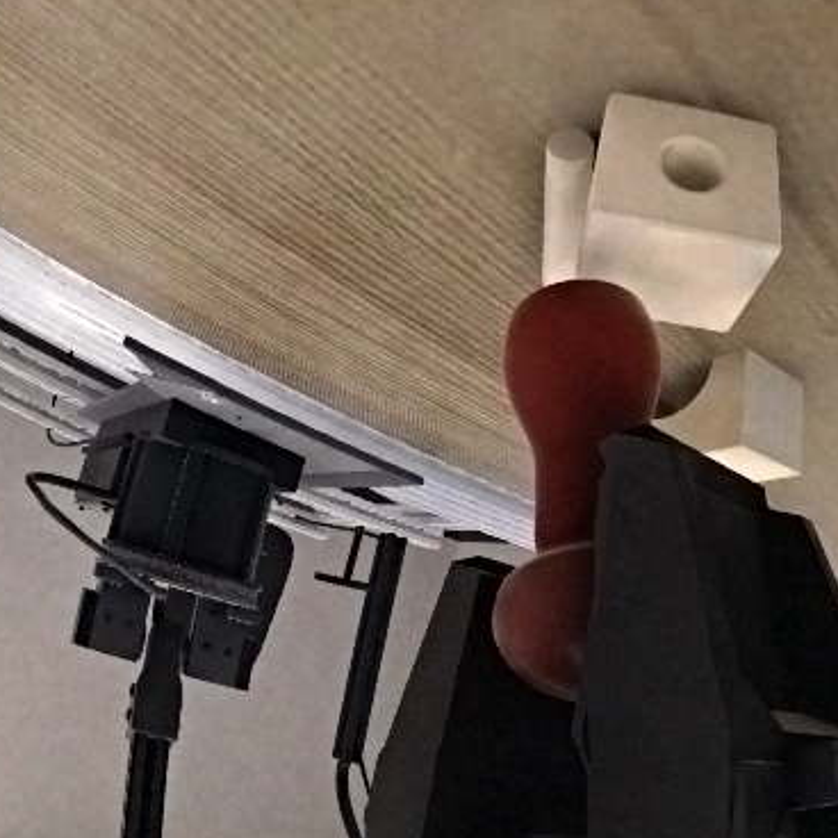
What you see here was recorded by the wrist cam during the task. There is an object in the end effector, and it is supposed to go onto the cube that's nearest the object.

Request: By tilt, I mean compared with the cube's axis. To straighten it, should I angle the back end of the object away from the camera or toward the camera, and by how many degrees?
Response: Away from the camera, 12.0 degrees
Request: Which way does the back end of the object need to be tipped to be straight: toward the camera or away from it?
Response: The back end needs to be tipped away from the camera.
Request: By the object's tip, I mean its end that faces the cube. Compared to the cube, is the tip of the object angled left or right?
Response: Left.
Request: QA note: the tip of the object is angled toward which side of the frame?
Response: Left
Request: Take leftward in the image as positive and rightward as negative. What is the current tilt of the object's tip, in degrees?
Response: 12.2°
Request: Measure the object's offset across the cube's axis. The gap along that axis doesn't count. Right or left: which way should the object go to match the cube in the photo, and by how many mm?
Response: Right, 14 mm
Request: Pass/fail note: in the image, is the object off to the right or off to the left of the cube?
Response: Off to the left
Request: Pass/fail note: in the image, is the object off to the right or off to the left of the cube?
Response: Off to the left
